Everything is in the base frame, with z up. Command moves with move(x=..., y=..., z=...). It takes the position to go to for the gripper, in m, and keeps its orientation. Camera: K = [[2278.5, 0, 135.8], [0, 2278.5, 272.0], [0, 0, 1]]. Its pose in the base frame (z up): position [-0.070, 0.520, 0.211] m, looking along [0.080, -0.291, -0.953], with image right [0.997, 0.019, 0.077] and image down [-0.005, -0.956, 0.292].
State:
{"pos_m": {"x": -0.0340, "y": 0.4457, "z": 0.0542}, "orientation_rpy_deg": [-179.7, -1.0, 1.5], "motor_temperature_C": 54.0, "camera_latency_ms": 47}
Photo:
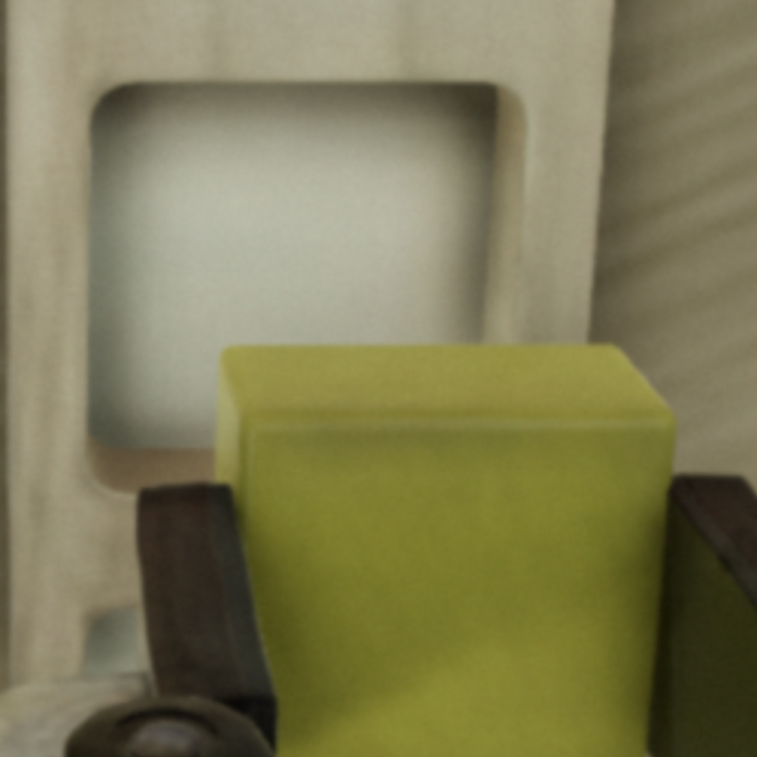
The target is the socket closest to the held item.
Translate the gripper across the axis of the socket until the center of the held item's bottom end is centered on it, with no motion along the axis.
move(x=-0.0385, y=0.4556, z=0.0542)
